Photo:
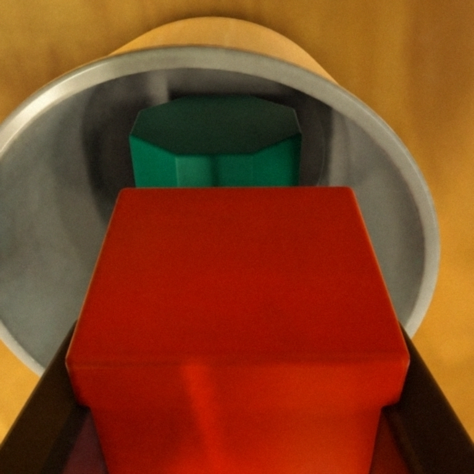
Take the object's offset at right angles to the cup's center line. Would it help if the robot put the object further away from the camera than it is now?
Yes
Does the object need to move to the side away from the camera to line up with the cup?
Yes
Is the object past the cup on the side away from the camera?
No
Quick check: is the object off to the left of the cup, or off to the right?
It's off to the right.
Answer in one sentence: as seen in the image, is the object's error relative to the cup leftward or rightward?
Its error is rightward.
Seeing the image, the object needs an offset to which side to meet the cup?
The left
